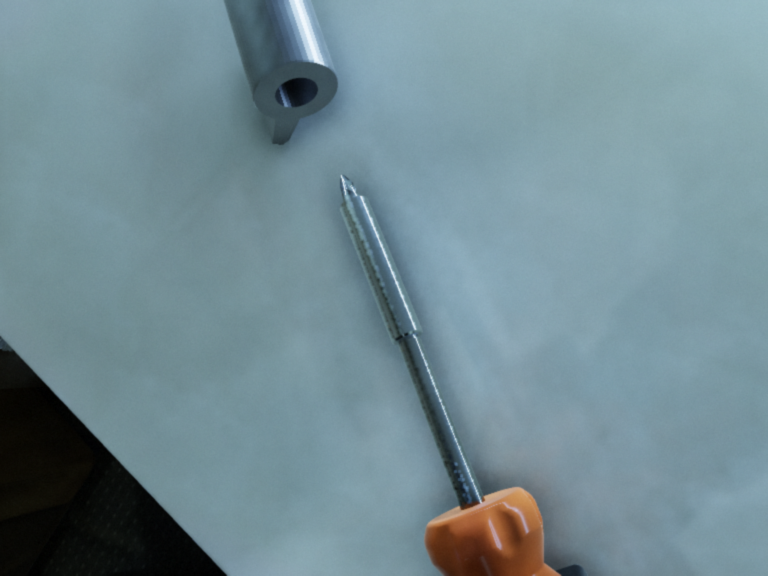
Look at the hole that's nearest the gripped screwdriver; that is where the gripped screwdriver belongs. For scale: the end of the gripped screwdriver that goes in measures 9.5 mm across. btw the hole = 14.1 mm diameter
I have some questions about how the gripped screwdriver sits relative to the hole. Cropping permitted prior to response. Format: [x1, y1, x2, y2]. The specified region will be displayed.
[180, 60, 430, 310]
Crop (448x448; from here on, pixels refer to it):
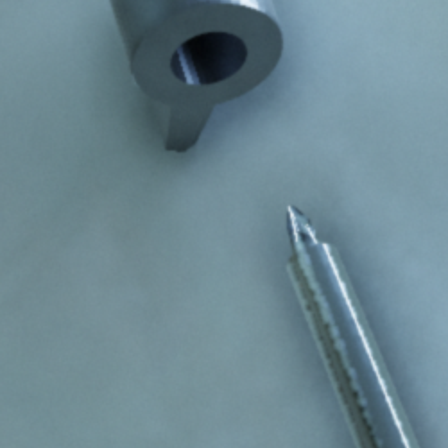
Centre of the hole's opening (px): (209, 59)
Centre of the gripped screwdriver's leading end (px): (290, 207)
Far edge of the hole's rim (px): (217, 82)
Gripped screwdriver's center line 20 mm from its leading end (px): (327, 300)
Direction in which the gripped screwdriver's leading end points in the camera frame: [-0.34, -0.87, 0.34]
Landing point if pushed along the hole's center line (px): (246, 73)
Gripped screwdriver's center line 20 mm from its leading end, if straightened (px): (323, 307)
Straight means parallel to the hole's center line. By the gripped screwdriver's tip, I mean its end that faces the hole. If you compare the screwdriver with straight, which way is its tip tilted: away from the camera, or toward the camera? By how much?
Away from the camera, 7 degrees
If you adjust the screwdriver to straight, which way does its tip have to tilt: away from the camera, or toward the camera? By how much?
Toward the camera, 7 degrees
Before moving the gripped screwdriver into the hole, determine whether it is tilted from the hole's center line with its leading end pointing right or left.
Left
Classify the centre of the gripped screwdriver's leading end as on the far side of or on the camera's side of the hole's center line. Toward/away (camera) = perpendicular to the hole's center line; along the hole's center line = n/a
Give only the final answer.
Far side
